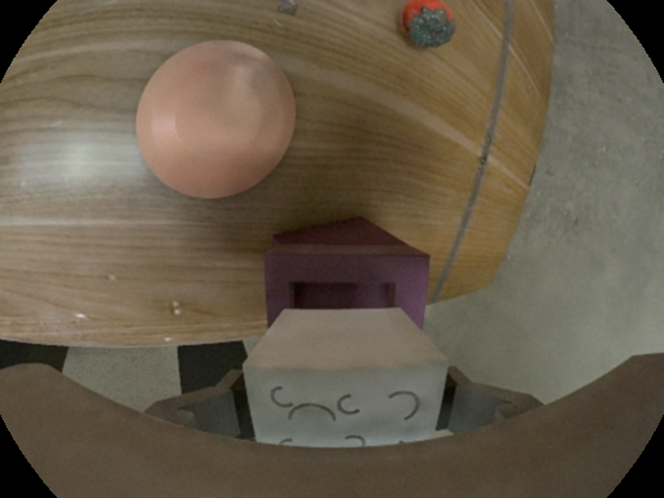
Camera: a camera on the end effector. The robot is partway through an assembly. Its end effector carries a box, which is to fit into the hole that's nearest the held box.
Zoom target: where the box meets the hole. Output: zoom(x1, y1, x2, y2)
zoom(160, 158, 500, 498)
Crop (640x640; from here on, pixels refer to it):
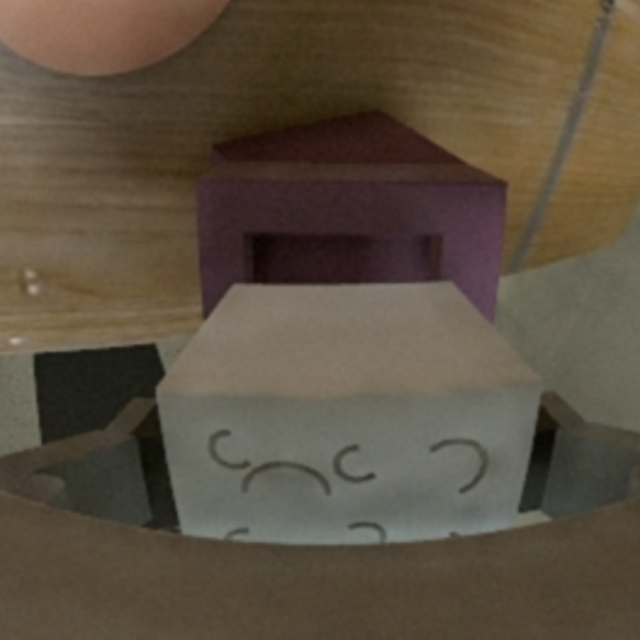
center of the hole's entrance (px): (341, 325)
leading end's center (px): (343, 383)
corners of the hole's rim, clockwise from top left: (243, 232), (443, 233), (427, 401), (251, 400)
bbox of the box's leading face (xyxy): [231, 280, 452, 463]
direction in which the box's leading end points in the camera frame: [0.02, -0.04, 1.00]
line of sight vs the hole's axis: 26 degrees
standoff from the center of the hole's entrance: 24 mm
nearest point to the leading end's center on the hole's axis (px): (344, 369)
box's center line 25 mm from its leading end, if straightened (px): (345, 448)
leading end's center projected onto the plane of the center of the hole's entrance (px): (340, 338)

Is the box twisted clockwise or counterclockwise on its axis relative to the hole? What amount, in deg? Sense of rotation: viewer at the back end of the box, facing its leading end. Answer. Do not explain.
1 degree counterclockwise

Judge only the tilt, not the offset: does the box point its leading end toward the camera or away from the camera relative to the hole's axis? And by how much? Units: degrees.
6 degrees away

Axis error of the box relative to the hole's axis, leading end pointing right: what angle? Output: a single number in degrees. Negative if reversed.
0

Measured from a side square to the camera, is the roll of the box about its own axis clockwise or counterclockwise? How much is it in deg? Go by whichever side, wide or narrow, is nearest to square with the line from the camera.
2 degrees clockwise

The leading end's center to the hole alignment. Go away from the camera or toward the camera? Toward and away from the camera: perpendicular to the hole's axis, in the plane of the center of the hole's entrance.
toward

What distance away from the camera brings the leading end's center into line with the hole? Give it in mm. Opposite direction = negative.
-4
